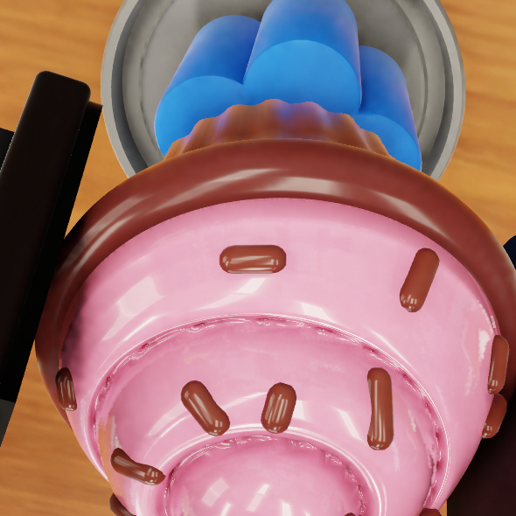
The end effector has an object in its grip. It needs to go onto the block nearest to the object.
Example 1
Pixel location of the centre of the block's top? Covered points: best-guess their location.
(281, 172)
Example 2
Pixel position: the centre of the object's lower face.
(278, 207)
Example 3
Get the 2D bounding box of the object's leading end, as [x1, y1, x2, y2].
[149, 94, 407, 303]
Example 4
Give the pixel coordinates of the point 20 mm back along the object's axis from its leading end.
(279, 313)
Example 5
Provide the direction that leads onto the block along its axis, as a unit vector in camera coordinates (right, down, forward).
[0.08, -0.40, 0.91]
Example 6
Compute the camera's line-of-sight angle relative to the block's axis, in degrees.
23
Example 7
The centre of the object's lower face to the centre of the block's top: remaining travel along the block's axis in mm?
11.8 mm
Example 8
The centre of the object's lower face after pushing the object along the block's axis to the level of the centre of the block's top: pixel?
(283, 171)
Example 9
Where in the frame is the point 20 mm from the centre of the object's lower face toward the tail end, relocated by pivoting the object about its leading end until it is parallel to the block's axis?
(267, 283)
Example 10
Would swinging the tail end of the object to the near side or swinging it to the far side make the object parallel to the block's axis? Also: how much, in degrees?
11° to the near side
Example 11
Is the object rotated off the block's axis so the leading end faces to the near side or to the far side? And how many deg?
11° to the near side
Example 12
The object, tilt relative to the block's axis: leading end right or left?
left
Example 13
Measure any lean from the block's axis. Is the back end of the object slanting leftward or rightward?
It slants rightward.
